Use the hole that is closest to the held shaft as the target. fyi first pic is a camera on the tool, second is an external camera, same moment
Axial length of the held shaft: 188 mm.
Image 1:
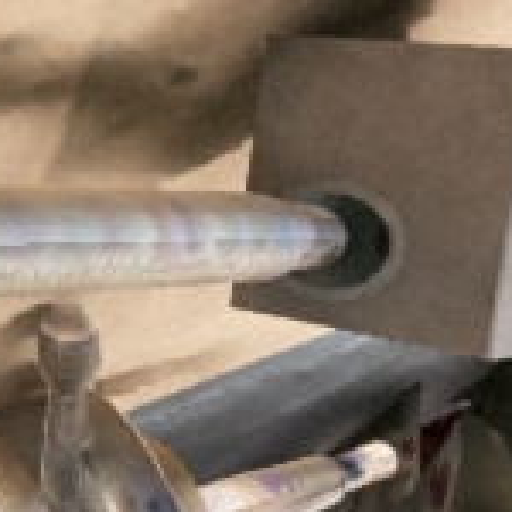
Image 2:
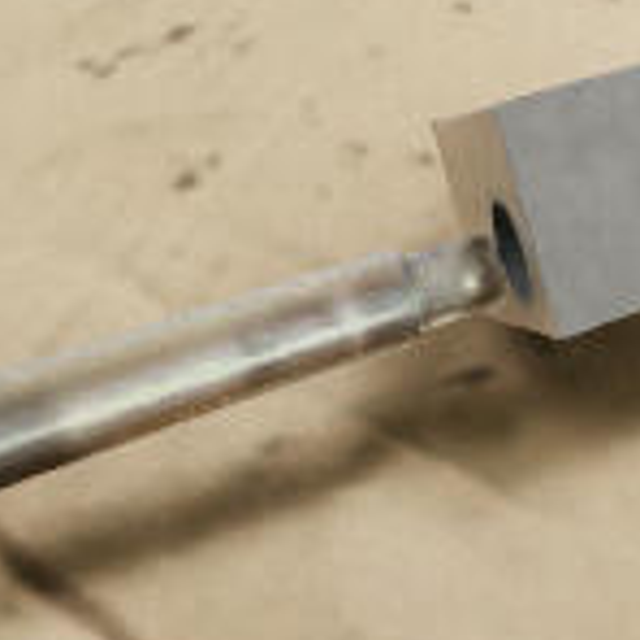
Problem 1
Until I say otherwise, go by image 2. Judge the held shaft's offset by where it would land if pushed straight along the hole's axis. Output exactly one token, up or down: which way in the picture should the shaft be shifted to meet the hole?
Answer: up

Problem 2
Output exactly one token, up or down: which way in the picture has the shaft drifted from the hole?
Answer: down

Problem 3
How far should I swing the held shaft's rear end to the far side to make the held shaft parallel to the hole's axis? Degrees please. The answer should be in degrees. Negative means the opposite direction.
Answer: 1
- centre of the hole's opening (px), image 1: x=328, y=241
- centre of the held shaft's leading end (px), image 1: x=305, y=235
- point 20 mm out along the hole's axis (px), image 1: x=259, y=239
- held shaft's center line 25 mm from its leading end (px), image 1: x=216, y=238
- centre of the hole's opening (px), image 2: x=511, y=251
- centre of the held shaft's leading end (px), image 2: x=494, y=268
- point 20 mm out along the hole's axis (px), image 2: x=403, y=287
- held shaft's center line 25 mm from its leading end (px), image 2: x=357, y=311
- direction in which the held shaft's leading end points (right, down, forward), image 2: [0.89, -0.29, 0.35]
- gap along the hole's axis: 4 mm
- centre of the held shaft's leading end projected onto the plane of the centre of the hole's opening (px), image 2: x=513, y=261
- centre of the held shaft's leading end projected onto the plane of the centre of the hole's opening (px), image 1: x=317, y=236

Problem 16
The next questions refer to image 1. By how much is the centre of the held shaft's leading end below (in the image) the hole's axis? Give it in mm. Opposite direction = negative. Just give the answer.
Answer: -1
